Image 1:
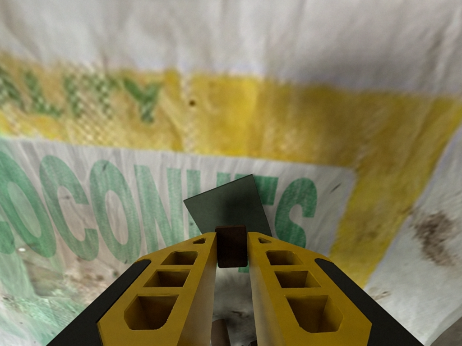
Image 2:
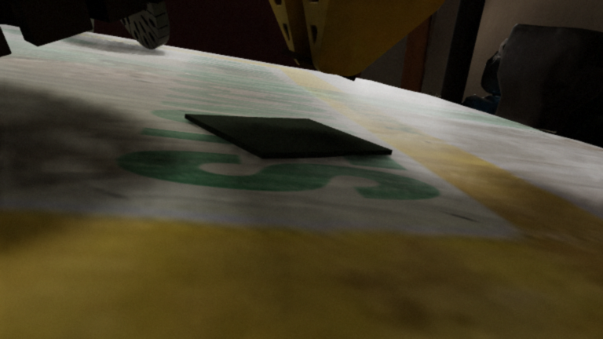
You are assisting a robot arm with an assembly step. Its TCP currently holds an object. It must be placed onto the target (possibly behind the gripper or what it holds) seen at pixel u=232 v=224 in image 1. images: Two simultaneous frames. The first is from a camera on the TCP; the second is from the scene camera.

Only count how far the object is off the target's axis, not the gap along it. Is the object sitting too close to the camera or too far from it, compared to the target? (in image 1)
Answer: Too close

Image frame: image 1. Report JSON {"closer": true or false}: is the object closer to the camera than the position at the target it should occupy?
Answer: {"closer": true}

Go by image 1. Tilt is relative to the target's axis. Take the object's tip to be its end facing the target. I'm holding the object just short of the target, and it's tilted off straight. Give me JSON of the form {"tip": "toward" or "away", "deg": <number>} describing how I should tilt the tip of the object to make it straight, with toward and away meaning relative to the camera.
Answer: {"tip": "toward", "deg": 10}

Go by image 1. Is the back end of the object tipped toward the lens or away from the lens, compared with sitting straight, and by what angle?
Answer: Toward the lens, 10°
